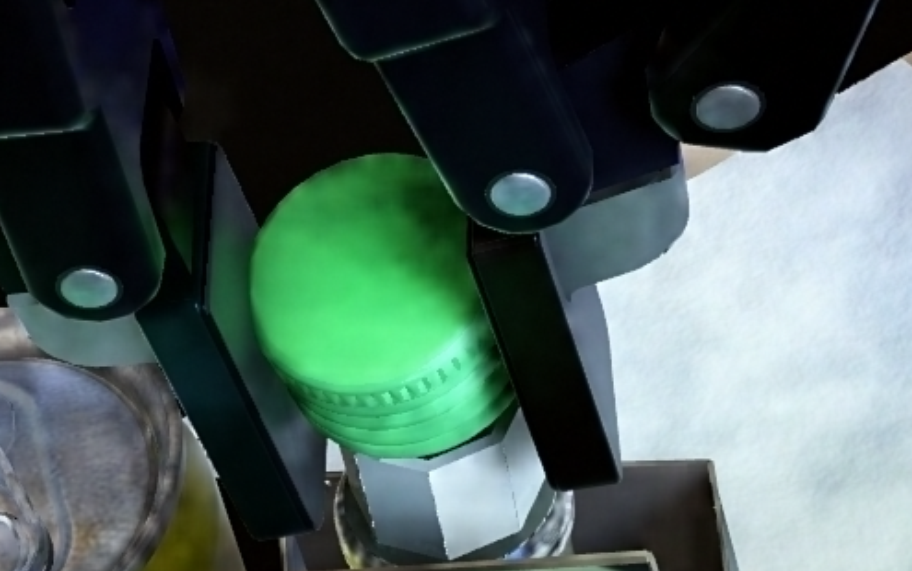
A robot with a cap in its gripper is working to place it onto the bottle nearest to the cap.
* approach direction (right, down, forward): [0.17, 0.73, 0.66]
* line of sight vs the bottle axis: 43°
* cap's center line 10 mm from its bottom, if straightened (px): [398, 273]
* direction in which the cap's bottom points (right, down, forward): [0.27, 0.50, 0.82]
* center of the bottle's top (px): [428, 394]
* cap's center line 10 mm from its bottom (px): [387, 298]
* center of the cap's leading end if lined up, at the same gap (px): [416, 343]
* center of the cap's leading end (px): [415, 343]
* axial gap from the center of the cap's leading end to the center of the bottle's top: 7.6 mm
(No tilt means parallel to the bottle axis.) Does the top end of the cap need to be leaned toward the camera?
No
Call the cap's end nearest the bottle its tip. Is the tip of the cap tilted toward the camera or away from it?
away
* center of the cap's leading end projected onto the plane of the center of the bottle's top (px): [426, 394]
